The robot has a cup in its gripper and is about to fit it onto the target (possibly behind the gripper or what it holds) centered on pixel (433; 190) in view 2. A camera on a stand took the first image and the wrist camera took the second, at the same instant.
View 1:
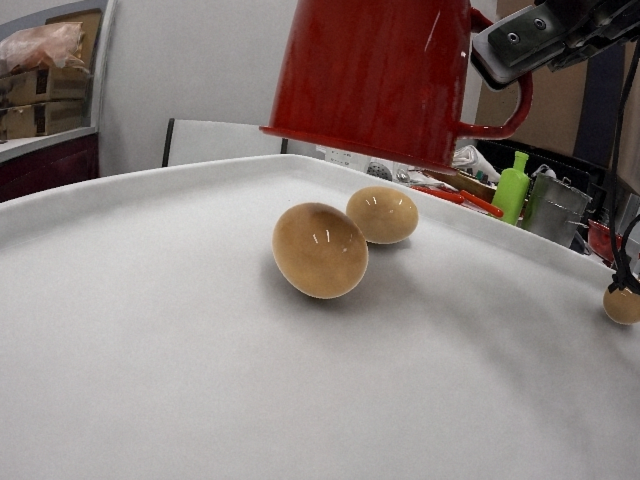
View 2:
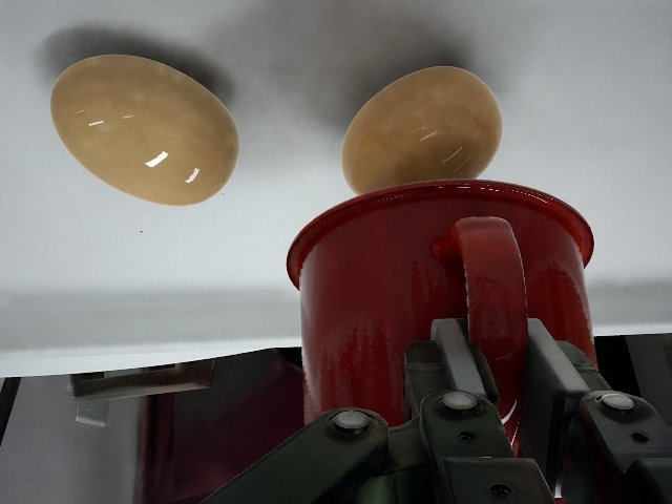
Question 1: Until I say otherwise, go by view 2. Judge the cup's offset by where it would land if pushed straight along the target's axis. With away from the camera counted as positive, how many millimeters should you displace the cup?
9.5 mm
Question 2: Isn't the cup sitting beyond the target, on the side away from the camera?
No
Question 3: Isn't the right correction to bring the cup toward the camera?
No
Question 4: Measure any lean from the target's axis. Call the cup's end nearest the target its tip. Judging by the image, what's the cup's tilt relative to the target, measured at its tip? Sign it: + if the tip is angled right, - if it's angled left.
3°
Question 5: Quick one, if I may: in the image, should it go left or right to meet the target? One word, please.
right
